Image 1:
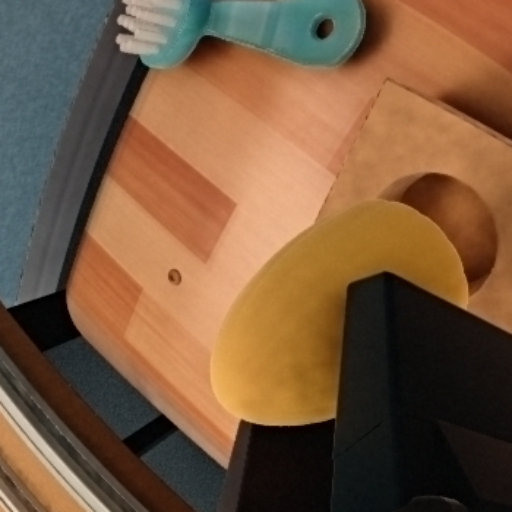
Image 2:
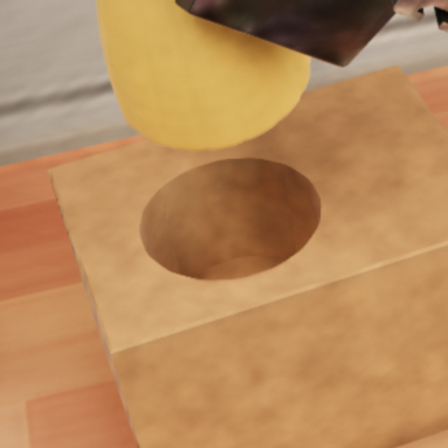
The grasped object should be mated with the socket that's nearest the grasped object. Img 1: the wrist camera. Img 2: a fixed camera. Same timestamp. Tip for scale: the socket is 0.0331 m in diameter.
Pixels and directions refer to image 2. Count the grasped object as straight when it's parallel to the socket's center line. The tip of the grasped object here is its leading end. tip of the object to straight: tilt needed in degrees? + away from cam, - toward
-11°
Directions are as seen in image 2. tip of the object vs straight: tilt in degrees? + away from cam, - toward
+11°
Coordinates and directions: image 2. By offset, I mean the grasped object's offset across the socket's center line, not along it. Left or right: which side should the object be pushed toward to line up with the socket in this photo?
left
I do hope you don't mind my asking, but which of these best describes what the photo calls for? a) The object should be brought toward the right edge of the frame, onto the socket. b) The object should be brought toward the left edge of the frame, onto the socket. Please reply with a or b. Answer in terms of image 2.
b
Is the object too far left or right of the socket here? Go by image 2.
right
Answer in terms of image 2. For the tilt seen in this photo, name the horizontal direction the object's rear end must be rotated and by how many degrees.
Right, 4°
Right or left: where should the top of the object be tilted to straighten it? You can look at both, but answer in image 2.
right
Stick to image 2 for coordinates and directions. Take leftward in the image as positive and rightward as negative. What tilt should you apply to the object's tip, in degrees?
4°
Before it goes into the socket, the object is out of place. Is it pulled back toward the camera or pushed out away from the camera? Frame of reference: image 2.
Pulled back
